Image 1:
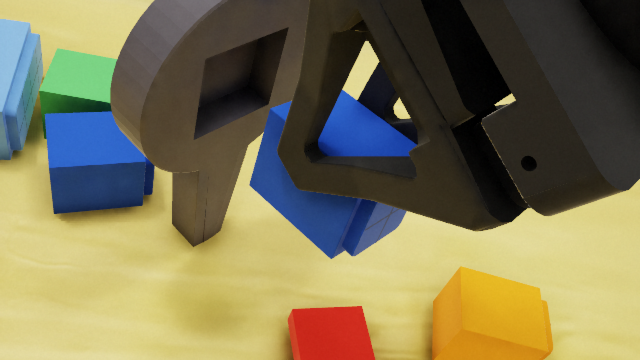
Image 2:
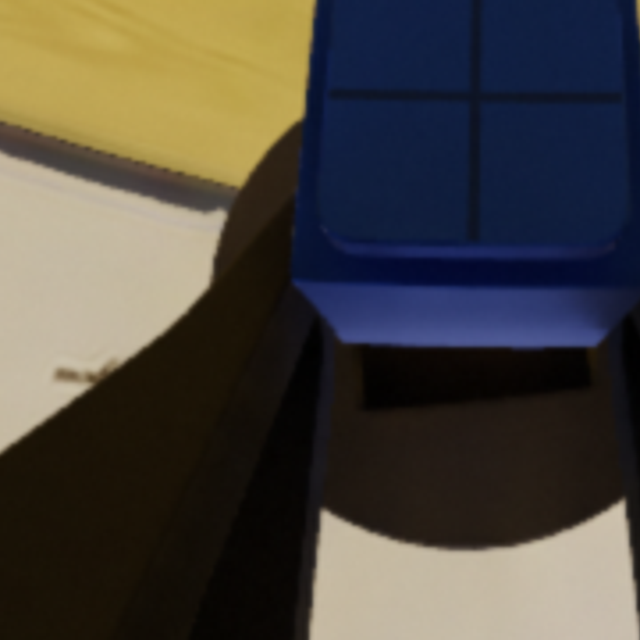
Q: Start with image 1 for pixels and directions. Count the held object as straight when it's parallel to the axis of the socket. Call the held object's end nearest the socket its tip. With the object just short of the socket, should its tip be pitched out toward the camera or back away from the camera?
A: Out toward the camera
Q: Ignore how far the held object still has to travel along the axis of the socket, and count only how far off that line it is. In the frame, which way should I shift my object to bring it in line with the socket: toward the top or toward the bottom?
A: top
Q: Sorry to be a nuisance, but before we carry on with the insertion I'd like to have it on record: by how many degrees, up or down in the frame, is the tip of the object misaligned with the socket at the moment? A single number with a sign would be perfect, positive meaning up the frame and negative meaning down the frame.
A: -3°
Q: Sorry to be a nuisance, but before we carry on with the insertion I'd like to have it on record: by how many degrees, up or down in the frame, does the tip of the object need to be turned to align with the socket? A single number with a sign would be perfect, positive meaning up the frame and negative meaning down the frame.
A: +3°
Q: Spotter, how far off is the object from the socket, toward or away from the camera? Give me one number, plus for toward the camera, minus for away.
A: +0.9 mm
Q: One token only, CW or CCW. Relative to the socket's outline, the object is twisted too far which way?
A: CW
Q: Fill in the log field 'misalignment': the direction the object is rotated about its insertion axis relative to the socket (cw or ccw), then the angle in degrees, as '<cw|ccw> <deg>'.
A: cw 7
